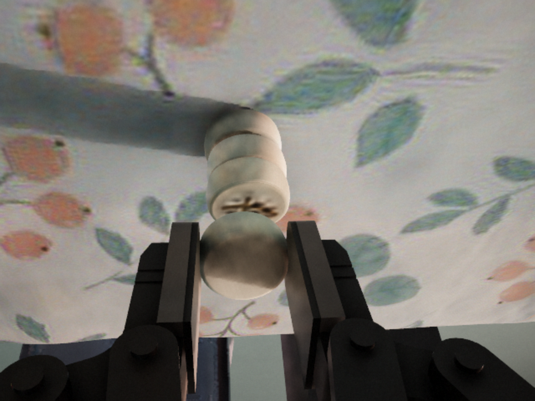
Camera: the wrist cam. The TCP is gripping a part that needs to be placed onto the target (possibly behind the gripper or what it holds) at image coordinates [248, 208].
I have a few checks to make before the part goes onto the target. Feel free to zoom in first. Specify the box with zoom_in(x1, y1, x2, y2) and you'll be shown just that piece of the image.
zoom_in(150, 160, 300, 310)
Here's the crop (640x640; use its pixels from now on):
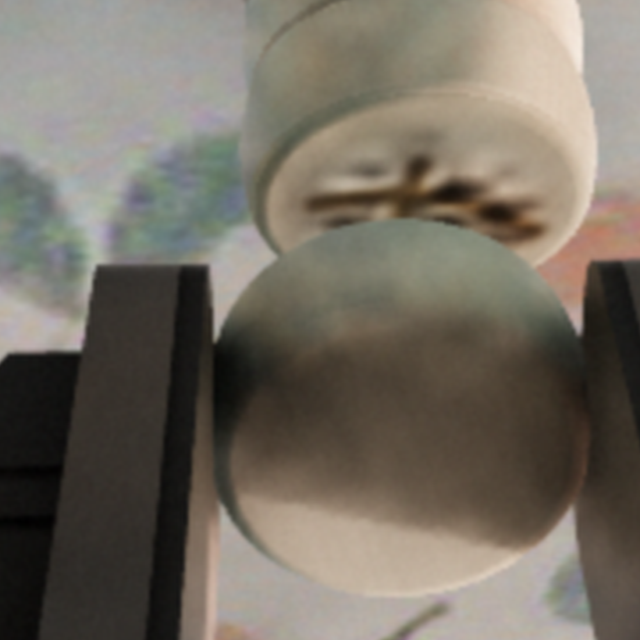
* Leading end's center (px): x=395, y=363
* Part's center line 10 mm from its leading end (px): x=403, y=461
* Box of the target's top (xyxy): [249, 92, 594, 307]
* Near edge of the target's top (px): x=416, y=90
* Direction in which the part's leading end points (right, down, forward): [-0.09, -0.53, 0.84]
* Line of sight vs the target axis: 52 degrees
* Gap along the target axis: 11 mm
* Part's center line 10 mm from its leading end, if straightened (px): x=402, y=495
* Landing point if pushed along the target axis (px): x=387, y=225

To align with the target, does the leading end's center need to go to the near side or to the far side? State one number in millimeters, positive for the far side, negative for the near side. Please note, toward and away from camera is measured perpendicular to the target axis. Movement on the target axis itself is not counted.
-2

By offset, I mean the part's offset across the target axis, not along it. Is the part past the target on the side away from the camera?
Yes

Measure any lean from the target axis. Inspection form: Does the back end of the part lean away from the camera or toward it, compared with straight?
The back end leans 19° toward the camera.

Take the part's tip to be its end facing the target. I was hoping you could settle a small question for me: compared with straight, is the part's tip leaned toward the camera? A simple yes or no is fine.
No
